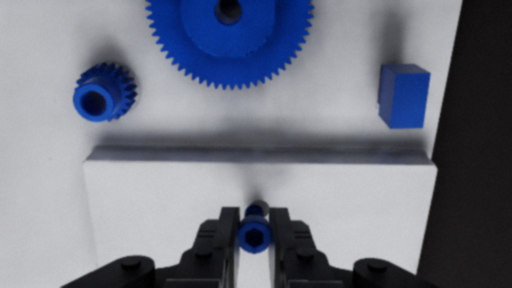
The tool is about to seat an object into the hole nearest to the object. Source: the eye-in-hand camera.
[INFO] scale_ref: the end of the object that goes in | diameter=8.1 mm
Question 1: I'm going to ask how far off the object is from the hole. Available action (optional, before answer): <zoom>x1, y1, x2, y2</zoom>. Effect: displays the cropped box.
<zoom>190, 188, 290, 288</zoom>
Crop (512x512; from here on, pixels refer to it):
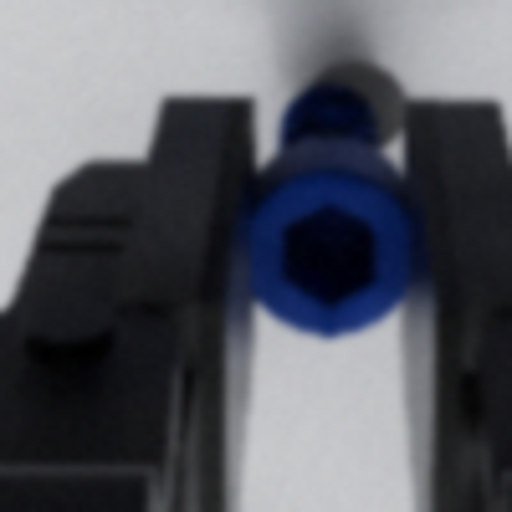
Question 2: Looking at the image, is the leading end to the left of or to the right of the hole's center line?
Left
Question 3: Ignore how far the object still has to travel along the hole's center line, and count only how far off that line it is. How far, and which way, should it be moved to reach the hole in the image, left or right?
2.4 mm right
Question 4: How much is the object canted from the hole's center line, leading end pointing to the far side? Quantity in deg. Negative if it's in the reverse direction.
14
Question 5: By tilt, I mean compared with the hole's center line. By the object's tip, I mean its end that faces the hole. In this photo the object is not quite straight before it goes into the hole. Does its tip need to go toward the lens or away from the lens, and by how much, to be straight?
Toward the lens, 14°
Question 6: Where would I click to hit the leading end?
(327, 128)
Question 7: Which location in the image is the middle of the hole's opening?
(355, 109)
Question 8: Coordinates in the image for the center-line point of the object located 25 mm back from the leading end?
(329, 238)
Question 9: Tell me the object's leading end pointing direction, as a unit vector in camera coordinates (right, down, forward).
[-0.01, -0.16, 0.99]
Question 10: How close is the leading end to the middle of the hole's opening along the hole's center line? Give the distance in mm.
3.1 mm
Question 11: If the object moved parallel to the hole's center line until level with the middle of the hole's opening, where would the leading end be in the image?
(328, 109)
